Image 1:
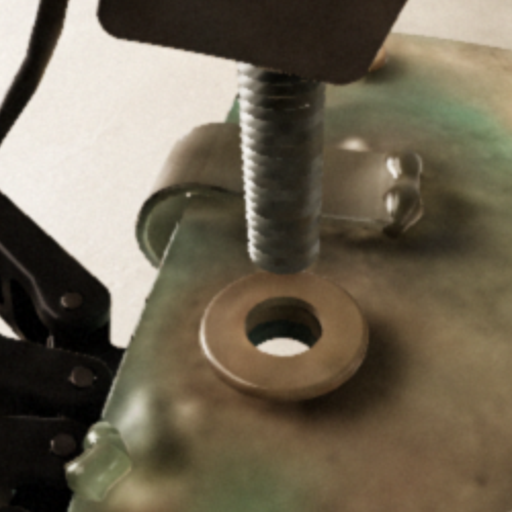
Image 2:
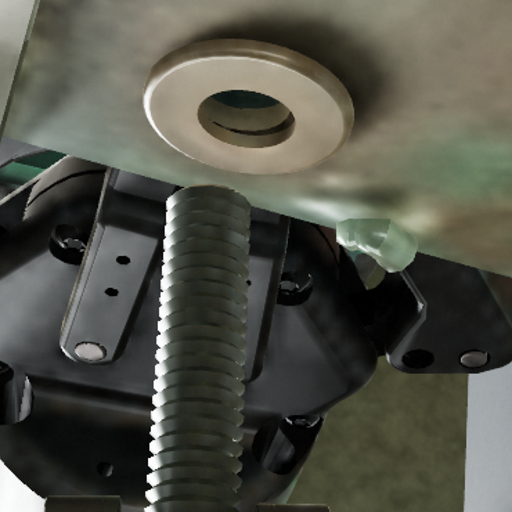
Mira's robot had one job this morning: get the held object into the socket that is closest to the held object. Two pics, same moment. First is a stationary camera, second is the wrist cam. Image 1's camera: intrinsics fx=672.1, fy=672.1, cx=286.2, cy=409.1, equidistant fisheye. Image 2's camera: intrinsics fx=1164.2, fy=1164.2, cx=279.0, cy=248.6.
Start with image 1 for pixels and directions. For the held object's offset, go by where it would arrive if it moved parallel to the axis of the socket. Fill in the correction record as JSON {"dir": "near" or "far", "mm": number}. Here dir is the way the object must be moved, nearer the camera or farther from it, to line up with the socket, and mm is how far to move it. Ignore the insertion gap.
{"dir": "near", "mm": 2.6}
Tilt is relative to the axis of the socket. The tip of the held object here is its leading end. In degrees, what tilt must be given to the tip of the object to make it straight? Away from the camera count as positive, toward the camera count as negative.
-5.6°
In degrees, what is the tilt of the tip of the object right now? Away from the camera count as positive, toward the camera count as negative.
+5.6°
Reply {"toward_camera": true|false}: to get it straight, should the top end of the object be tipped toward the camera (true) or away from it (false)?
{"toward_camera": false}
